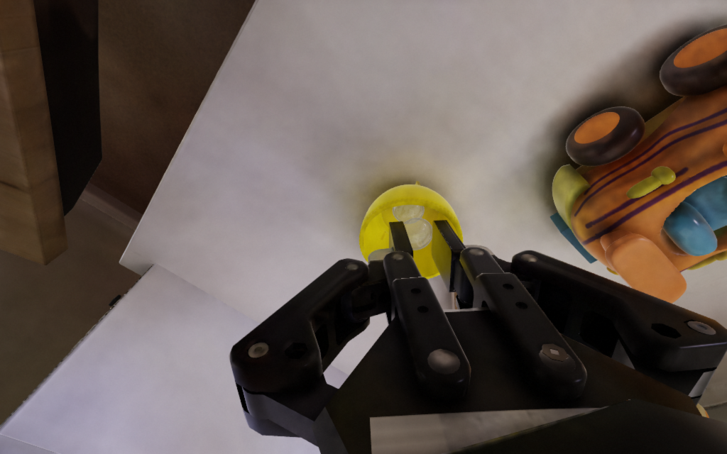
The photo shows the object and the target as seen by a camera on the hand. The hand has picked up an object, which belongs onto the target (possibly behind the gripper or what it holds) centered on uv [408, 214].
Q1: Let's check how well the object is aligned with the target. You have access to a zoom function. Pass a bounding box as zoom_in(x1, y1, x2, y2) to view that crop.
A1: zoom_in(350, 160, 450, 260)
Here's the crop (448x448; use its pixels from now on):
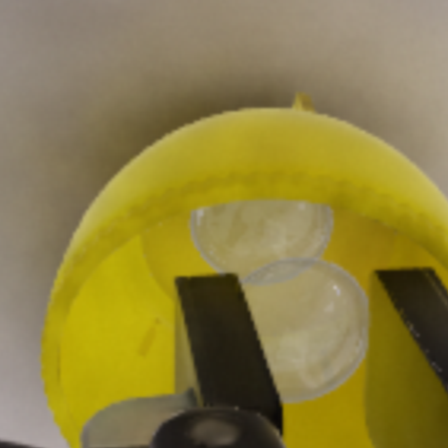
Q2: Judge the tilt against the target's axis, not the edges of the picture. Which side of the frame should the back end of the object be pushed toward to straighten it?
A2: Left
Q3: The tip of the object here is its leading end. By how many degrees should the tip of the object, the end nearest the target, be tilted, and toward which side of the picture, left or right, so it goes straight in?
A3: 9° to the right
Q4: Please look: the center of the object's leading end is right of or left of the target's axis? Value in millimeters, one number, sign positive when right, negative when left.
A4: 4
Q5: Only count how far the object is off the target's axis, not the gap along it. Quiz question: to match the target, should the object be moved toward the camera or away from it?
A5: Away from it
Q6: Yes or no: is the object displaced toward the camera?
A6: Yes
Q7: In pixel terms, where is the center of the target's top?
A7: [260, 242]
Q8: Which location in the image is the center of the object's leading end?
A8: [290, 319]
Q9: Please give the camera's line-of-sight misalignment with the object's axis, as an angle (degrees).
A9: 37°
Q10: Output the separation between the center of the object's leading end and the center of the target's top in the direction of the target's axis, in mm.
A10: 24 mm
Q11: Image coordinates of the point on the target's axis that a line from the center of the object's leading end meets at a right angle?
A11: [261, 347]
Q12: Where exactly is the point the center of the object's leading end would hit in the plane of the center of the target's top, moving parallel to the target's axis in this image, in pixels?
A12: [287, 215]
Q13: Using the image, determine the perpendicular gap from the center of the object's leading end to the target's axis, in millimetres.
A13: 6 mm
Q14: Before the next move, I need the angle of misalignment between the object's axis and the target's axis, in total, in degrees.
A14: 9°
